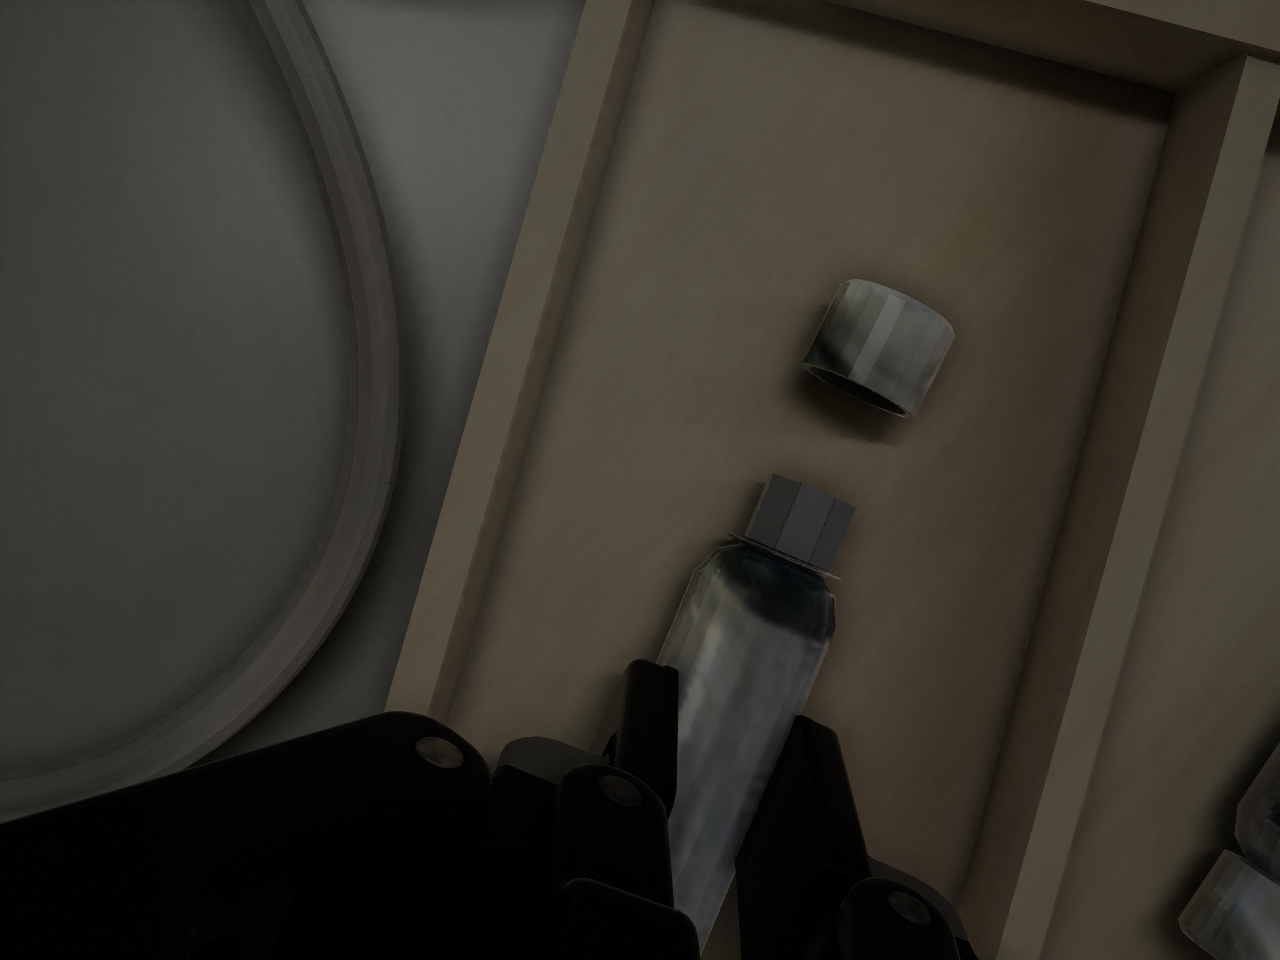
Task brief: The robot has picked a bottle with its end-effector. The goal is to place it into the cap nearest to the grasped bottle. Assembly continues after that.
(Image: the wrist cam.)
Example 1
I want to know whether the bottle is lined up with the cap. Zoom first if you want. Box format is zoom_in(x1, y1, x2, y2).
zoom_in(530, 300, 1010, 780)
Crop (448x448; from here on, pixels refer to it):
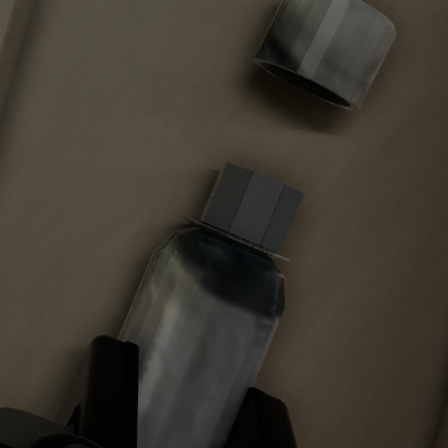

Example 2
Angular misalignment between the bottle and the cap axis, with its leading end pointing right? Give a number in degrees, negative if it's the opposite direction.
-4

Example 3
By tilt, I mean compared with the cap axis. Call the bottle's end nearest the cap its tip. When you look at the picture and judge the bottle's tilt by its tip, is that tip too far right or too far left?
The tip is too far left.
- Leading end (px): [263, 177]
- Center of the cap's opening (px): [305, 84]
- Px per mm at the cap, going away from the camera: 0.8
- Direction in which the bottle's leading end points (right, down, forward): [0.38, -0.92, -0.01]
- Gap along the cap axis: 15 mm
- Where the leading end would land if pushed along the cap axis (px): [308, 88]
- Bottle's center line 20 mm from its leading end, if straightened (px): [204, 294]
